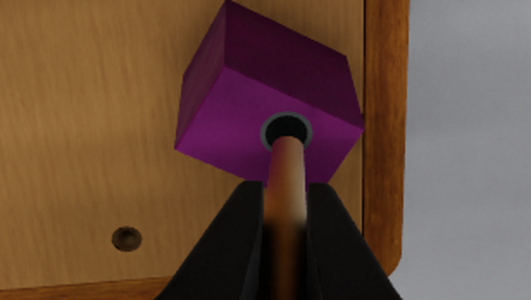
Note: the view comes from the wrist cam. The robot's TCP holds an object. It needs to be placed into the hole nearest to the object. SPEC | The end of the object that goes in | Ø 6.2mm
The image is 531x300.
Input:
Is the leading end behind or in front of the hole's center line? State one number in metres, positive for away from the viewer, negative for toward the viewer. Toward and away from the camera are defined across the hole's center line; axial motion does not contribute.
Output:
-0.0008

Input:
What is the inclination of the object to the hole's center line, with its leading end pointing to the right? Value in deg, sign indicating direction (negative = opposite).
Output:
+5

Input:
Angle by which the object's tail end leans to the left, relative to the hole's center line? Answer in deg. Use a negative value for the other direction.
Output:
+5

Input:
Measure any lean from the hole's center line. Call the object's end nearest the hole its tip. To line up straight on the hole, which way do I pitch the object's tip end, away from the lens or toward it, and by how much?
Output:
Away from the lens, 4°

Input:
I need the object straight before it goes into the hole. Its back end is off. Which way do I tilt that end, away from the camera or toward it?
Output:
Toward the camera.

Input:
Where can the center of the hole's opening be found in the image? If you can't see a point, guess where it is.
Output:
(286, 133)

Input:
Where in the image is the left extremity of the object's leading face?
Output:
(271, 149)

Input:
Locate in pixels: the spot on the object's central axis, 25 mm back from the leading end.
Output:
(283, 267)

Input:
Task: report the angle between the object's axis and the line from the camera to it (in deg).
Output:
38 degrees

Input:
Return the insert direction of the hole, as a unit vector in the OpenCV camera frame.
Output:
[-0.06, -0.43, 0.90]

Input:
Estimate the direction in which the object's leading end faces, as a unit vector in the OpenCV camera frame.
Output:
[0.02, -0.49, 0.87]

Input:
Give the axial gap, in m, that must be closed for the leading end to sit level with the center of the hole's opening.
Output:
0.0055 m

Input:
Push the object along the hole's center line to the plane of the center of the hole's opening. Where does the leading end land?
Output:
(285, 130)

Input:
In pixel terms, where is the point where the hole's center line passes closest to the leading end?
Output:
(288, 152)

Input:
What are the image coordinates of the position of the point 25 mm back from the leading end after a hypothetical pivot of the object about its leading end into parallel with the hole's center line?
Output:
(298, 256)
